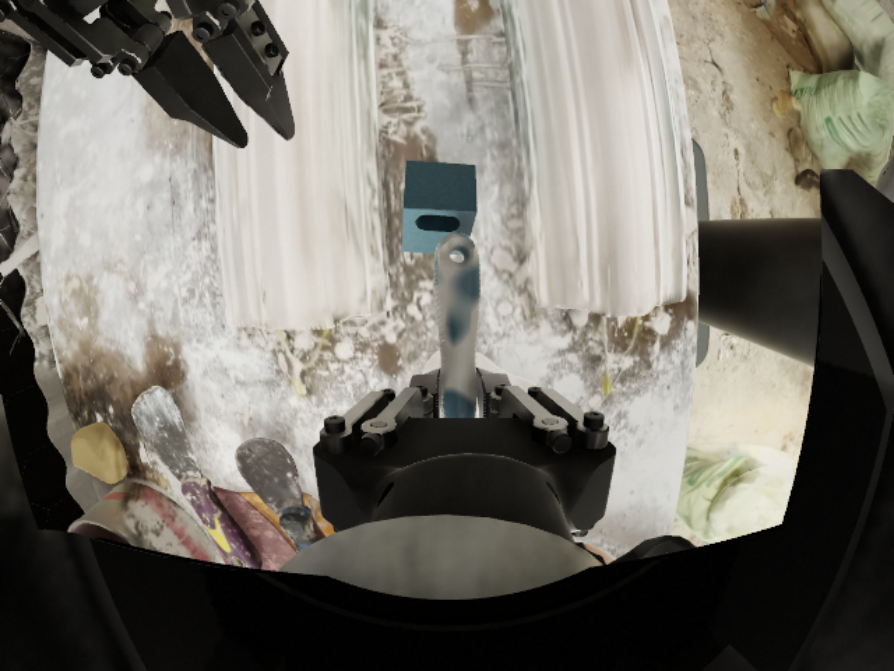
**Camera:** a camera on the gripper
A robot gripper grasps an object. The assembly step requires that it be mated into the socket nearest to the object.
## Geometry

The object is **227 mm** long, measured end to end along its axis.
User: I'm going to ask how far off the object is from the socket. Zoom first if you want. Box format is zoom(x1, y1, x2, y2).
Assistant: zoom(370, 160, 630, 420)
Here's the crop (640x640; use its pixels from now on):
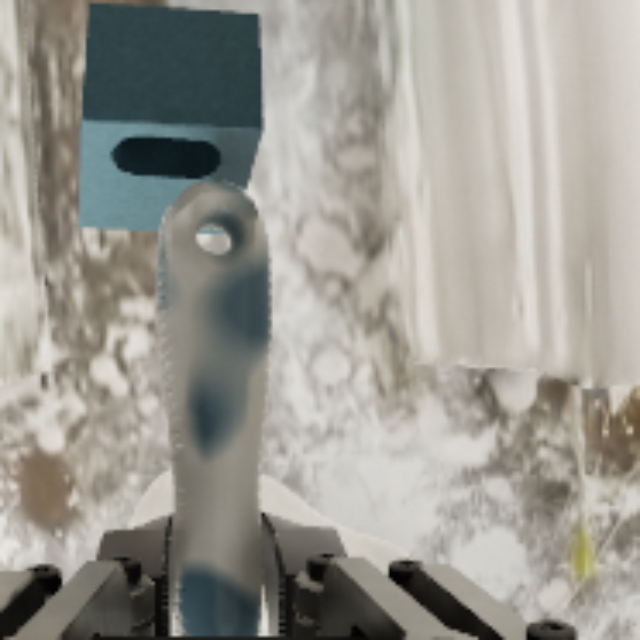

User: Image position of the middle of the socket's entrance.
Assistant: [166, 157]

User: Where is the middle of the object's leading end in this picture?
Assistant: [213, 184]

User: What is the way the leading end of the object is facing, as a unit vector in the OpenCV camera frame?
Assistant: [-0.02, -0.98, 0.20]

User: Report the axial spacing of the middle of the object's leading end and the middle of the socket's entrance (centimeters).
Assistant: 0.94

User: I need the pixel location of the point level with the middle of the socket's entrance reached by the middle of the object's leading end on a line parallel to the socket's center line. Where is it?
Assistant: [213, 150]

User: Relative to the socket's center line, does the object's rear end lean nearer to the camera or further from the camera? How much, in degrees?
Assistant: 8° further

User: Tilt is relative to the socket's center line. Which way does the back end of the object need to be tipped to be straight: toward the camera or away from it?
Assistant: The back end needs to be tipped toward the camera.

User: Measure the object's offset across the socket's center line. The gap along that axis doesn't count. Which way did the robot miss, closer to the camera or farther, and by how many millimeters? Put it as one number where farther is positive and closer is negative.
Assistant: -3.0 mm

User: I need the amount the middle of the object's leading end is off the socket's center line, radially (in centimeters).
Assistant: 1.14
